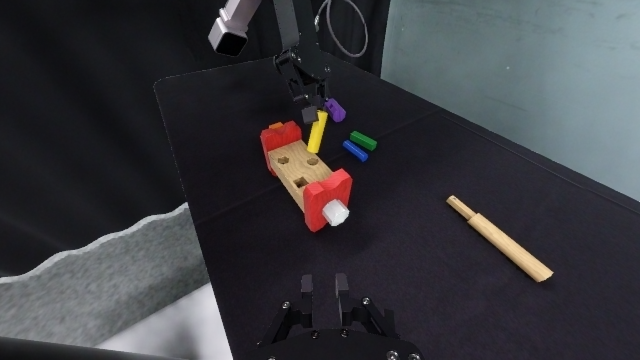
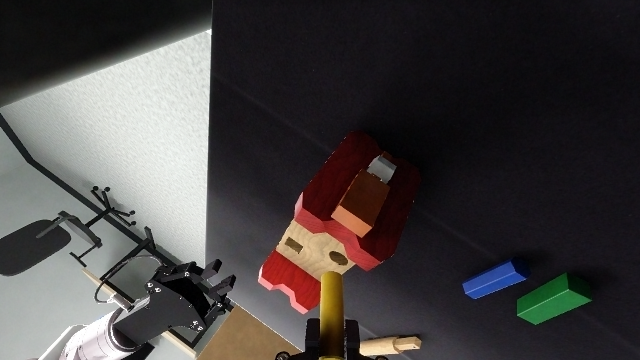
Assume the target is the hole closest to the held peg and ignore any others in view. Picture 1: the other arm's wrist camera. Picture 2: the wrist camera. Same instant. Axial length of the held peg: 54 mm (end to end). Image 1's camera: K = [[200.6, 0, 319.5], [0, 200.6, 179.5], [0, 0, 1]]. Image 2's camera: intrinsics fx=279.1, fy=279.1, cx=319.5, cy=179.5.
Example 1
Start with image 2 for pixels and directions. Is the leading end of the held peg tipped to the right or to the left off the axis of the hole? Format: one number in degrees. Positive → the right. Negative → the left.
-24
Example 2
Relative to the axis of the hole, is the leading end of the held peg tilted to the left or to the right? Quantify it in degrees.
24° left
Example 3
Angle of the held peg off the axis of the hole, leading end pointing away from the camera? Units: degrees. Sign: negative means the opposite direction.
6
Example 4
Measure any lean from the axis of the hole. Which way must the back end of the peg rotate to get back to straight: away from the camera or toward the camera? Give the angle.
Away from the camera, 6°
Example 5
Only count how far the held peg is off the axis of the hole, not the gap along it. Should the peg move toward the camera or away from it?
away
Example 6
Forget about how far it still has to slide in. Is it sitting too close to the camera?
Yes
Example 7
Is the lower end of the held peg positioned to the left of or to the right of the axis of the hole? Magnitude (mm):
2.0 mm right
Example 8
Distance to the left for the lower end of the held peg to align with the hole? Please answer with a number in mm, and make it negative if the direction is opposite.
2.0
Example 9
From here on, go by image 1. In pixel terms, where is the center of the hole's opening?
(312,161)
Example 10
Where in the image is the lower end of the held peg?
(312,151)
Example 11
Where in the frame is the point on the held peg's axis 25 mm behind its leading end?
(316,133)
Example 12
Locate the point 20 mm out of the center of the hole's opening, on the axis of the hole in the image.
(312,150)
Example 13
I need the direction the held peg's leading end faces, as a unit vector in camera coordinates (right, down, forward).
[-0.24, 0.87, 0.43]
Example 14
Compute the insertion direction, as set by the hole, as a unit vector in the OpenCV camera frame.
[-0.01, 0.67, 0.75]
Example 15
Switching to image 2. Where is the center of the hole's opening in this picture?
(338,258)
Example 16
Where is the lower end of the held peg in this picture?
(332,276)
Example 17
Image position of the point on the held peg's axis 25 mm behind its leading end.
(331,311)
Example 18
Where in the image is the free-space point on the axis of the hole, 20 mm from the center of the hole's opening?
(326,280)
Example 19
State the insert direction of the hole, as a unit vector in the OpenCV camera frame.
[0.46, -0.61, 0.65]
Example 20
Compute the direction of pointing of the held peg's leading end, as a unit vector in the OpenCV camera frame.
[0.04, -0.67, 0.74]
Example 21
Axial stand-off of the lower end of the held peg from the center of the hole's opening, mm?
16.4 mm
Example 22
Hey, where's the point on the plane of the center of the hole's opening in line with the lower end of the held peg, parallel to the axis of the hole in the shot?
(341,258)
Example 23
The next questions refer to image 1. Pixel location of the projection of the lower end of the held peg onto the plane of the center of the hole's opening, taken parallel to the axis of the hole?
(312,160)
